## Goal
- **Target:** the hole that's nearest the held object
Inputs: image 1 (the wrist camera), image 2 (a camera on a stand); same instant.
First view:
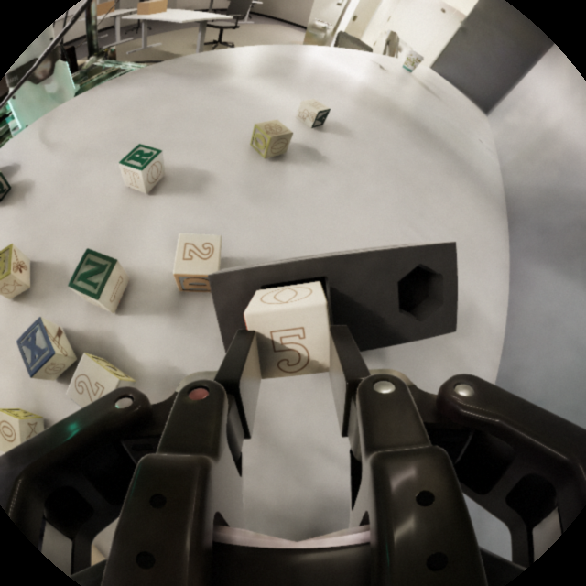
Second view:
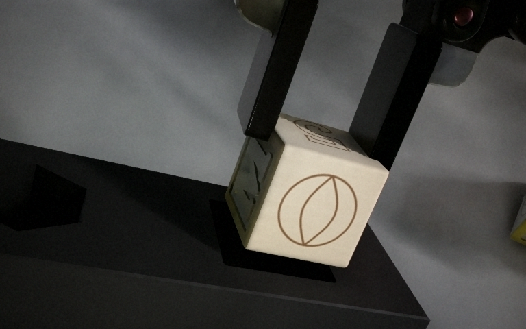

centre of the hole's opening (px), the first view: [298, 312]
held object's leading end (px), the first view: [293, 314]
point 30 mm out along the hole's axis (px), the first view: [298, 334]
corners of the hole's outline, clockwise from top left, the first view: [260, 285], [327, 275], [334, 337], [271, 345]
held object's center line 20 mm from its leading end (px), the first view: [291, 332]
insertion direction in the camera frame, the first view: [0.02, -0.21, 0.98]
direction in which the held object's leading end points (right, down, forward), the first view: [0.03, -0.29, 0.96]
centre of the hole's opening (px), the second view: [269, 239]
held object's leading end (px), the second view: [282, 231]
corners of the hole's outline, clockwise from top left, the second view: [208, 198], [306, 218], [337, 283], [223, 264]
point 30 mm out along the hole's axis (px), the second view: [308, 148]
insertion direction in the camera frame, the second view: [-0.34, 0.86, 0.39]
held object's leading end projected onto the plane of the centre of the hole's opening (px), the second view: [278, 240]
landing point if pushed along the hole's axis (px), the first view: [293, 313]

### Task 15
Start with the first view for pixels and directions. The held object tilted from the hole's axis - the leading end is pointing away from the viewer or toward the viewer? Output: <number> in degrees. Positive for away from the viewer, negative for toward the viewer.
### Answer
-4

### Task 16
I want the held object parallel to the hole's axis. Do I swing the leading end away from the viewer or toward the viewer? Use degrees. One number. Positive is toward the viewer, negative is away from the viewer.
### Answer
-4

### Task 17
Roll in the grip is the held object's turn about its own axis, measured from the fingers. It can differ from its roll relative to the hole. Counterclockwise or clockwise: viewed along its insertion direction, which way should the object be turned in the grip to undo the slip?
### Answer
It should be turned clockwise in the grip.

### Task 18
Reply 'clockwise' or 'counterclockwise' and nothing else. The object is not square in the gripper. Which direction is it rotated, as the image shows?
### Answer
counterclockwise

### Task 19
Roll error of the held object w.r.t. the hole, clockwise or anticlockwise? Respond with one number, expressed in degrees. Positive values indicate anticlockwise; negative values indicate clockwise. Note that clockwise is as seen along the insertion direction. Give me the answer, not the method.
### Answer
0

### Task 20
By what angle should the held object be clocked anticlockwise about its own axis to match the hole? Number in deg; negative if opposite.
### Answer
0
